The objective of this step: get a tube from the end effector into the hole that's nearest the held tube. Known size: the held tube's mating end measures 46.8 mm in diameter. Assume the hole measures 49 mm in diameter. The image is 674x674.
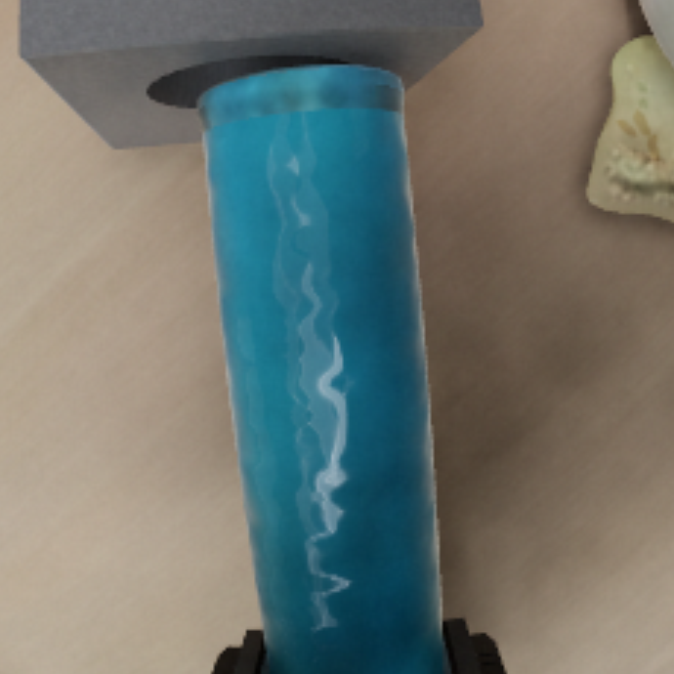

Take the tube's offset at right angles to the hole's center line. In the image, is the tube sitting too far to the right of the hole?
Yes
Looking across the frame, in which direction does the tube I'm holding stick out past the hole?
To the right.
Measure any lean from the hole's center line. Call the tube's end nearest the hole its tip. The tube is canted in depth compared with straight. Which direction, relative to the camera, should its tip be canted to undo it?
Away from the camera
